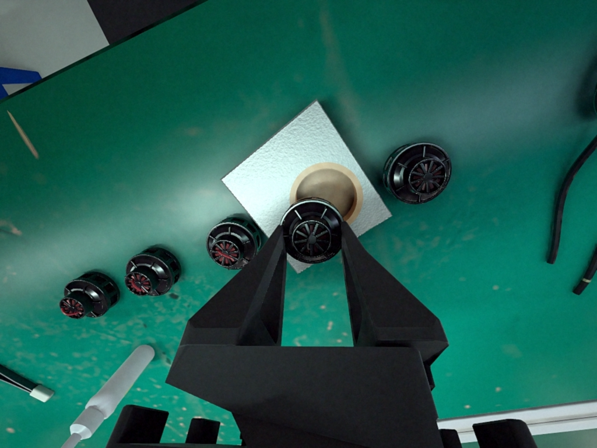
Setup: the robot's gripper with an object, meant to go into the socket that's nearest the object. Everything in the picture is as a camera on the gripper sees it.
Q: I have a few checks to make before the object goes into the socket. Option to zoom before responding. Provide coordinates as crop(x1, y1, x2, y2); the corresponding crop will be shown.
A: crop(230, 140, 390, 300)
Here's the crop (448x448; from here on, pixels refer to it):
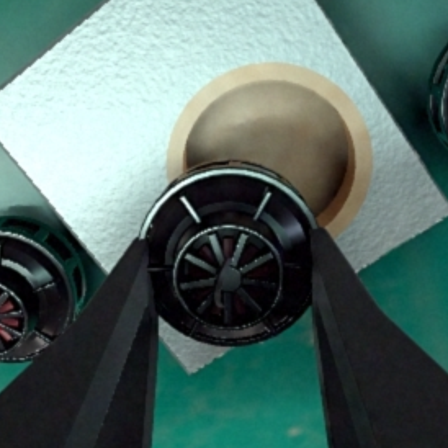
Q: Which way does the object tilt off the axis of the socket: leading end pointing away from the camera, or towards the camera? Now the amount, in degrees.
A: Away, 4.2°
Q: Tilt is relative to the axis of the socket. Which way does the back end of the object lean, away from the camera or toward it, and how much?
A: Toward the camera, 4.2 degrees.
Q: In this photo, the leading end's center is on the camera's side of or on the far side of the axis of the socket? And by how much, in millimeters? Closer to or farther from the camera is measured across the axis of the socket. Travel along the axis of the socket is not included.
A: Far side, 15.5 mm
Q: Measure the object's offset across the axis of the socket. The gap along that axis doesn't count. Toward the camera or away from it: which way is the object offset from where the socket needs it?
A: Away
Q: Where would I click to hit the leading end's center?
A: [230, 242]
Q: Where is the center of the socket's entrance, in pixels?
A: [268, 167]
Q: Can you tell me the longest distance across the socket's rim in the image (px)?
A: 174 px
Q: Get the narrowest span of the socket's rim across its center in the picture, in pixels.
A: 167 px
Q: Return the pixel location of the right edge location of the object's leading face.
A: [315, 238]
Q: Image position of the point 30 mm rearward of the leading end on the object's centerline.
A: [228, 286]
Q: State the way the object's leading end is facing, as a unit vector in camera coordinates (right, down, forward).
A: [0.07, -0.25, 0.96]
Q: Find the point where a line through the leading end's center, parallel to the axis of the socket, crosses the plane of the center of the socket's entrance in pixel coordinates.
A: [230, 233]
